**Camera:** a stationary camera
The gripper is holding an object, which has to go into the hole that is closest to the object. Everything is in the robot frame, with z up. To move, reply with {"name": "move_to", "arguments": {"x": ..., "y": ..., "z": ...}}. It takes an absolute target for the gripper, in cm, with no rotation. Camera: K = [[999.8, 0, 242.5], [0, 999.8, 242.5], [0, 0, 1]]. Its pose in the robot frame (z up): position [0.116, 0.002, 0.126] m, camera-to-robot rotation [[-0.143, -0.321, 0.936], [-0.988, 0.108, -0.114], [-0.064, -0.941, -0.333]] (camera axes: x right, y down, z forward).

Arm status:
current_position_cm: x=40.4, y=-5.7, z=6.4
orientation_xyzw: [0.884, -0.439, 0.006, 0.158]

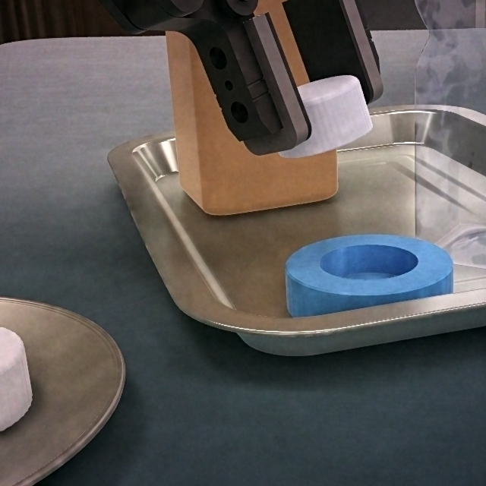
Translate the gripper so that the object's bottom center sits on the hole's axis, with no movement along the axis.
{"name": "move_to", "arguments": {"x": 39.7, "y": -6.7, "z": 6.4}}
